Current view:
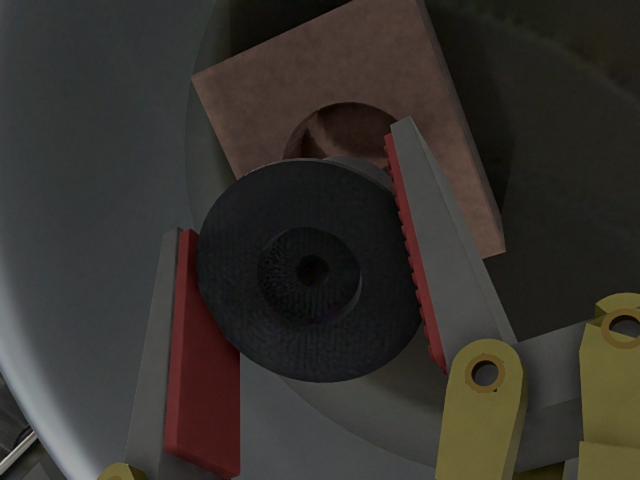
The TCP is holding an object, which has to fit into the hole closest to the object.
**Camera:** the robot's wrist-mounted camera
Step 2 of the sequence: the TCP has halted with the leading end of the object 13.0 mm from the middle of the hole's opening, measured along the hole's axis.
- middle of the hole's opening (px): [350, 174]
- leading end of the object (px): [343, 218]
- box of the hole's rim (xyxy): [281, 102, 422, 241]
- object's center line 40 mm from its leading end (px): [313, 270]
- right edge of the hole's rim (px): [422, 178]
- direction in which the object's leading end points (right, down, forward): [0.21, -0.33, 0.92]
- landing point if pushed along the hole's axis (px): [351, 205]
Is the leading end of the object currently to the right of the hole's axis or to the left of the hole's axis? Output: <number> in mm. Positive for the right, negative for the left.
1
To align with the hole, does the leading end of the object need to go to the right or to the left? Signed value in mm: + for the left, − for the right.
1
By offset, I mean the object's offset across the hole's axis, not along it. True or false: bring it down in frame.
False
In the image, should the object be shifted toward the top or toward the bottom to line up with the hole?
Toward the top
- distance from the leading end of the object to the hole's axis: 10 mm
